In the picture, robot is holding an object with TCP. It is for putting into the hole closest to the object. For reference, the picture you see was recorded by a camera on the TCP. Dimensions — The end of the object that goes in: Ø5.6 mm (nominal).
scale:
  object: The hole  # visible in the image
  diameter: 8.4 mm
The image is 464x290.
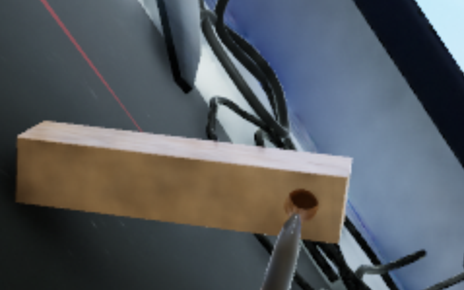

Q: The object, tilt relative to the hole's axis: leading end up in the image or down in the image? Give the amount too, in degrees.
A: Up, 18°
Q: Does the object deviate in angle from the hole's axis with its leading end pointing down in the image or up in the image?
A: Up
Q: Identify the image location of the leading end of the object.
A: [296, 215]
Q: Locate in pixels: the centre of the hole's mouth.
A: [301, 206]
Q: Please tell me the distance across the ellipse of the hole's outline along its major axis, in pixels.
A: 34 px
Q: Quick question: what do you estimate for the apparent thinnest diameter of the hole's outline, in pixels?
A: 33 px
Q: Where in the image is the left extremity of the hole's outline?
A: [284, 205]
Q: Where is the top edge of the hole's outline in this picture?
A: [301, 189]
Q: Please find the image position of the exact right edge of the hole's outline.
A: [318, 206]
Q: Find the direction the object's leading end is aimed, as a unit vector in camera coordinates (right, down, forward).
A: [0.21, -0.62, 0.76]
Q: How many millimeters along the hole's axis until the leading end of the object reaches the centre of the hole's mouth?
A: Unclear from nearly end-on: about 5 to 35 mm. A side view would help.
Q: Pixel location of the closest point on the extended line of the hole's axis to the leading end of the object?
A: [296, 218]
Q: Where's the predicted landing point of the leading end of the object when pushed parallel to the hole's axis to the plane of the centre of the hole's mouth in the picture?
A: [300, 202]
